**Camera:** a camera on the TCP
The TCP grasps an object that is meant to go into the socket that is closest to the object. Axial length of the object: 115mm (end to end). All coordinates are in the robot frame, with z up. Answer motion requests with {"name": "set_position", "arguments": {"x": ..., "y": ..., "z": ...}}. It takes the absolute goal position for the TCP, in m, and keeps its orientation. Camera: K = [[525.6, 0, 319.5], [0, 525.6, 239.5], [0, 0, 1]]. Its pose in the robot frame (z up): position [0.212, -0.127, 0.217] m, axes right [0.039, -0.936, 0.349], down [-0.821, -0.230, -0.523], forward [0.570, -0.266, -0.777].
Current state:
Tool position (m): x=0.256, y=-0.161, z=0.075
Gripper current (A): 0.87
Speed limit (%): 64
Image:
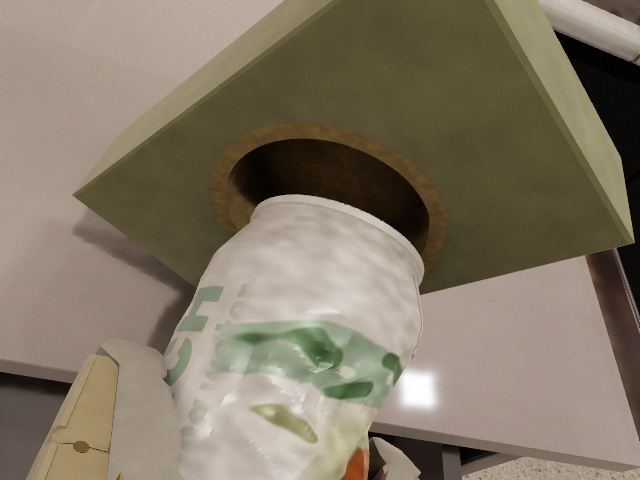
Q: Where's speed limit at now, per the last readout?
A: 64%

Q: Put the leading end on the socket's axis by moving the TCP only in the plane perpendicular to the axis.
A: {"name": "set_position", "arguments": {"x": 0.257, "y": -0.155, "z": 0.074}}
